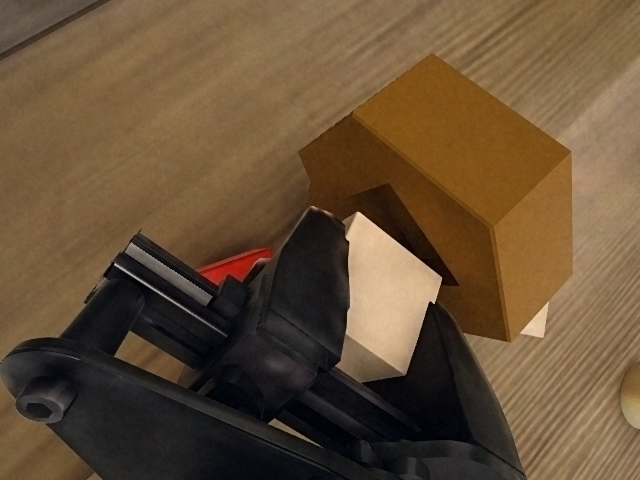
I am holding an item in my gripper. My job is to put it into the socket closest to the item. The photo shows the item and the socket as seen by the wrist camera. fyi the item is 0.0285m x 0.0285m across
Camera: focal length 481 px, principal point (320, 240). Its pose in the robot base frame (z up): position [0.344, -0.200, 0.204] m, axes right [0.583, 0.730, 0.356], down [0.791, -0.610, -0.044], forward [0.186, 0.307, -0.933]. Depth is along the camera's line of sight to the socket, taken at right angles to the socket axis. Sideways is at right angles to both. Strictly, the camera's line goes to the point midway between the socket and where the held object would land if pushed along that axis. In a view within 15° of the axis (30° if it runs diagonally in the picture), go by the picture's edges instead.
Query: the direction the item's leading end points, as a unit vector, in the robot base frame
[-0.27, 0.90, -0.34]
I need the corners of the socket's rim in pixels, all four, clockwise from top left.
(337, 200), (388, 182), (460, 286), (396, 282)
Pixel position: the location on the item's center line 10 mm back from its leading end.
(355, 291)
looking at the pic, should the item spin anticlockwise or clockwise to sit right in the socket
clockwise
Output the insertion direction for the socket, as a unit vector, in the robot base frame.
[0.00, 1.00, 0.00]
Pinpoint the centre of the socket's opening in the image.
(393, 239)
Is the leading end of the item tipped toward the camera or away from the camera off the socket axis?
Away
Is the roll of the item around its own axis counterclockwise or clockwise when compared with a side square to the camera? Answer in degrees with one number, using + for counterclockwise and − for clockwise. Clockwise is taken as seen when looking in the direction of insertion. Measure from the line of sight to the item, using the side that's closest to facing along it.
-25
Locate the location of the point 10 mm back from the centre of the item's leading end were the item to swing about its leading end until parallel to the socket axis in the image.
(341, 285)
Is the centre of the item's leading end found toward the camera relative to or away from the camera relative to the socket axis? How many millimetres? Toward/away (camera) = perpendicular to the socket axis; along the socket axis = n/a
0 mm
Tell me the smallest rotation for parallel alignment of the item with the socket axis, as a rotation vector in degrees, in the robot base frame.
[20, 0, -16]
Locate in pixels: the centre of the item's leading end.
(367, 261)
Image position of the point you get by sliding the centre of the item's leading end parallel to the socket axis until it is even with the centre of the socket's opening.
(392, 239)
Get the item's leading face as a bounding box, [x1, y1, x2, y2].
[300, 209, 443, 302]
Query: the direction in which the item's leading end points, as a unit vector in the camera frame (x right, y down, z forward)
[0.38, -0.75, 0.54]
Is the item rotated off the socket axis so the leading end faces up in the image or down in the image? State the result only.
Up
